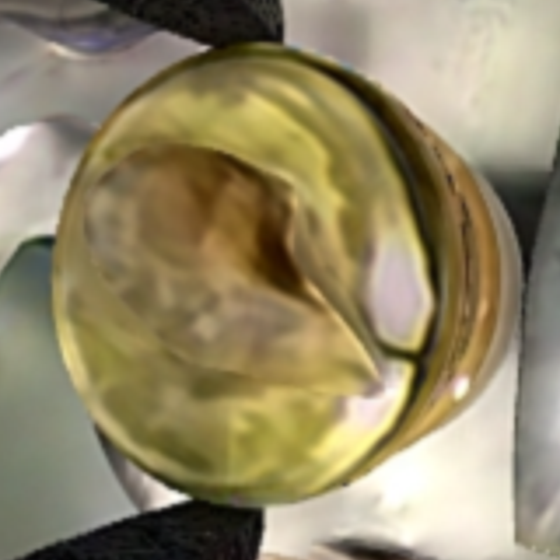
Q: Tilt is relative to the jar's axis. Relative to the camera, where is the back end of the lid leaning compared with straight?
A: Away from the camera

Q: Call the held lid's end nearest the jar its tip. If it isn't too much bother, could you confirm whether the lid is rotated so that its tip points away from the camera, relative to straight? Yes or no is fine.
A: No

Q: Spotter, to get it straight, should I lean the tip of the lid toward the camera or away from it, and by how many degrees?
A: Away from the camera, 9°
